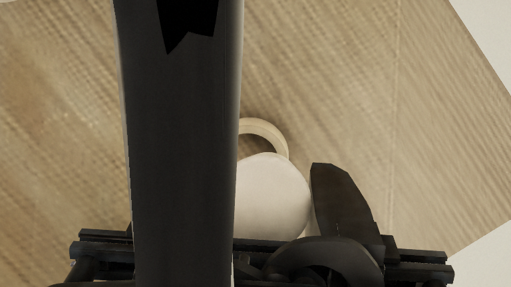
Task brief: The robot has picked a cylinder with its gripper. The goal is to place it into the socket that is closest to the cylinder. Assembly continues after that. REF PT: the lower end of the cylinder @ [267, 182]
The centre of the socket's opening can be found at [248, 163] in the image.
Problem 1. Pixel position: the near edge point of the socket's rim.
[253, 133]

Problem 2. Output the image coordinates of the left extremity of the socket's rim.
[217, 157]

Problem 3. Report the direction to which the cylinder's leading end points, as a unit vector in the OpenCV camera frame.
[0.06, 0.00, 1.00]

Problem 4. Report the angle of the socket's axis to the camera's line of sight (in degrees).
20 degrees

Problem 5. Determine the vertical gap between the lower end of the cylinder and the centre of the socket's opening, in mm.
20.6 mm

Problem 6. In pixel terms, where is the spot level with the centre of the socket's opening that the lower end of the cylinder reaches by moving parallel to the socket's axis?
[269, 168]

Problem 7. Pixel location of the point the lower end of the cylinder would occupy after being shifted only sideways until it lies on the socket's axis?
[244, 177]

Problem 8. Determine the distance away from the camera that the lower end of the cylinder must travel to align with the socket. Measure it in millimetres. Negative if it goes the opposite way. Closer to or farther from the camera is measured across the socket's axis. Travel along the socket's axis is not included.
-0.4

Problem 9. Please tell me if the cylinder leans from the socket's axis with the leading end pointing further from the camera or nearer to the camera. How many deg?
further, 17 degrees

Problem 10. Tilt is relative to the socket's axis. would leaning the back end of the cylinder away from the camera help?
yes

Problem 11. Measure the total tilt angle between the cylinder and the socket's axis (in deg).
17 degrees
